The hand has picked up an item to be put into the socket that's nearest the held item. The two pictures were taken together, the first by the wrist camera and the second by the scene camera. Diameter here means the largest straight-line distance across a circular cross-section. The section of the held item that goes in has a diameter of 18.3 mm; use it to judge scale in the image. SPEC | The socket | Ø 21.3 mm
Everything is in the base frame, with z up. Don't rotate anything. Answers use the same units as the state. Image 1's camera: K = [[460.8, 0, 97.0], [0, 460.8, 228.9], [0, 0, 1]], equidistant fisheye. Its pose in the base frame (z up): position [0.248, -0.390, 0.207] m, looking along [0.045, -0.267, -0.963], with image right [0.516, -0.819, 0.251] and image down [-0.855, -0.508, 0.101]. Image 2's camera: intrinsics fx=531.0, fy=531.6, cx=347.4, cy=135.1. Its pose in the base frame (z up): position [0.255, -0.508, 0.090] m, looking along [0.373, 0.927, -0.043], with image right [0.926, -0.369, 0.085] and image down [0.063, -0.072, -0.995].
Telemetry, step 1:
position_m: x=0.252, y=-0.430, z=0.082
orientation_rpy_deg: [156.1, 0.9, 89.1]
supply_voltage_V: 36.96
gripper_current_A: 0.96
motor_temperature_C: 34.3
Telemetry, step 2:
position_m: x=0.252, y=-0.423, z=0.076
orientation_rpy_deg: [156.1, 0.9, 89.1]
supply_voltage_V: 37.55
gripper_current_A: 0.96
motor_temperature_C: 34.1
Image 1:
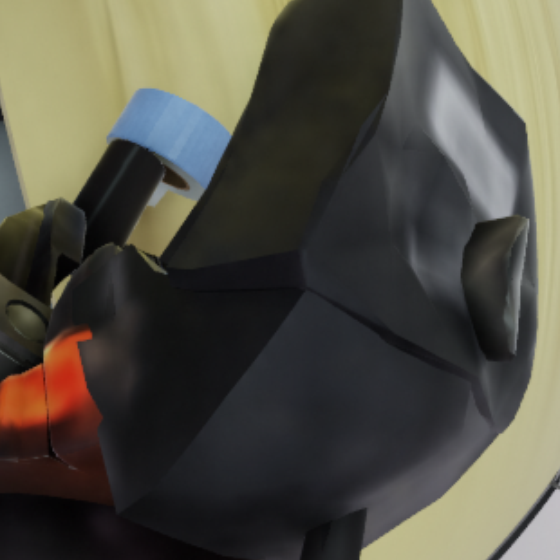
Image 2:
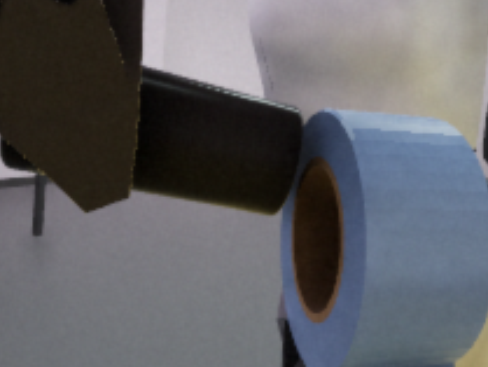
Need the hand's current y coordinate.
-0.423 m
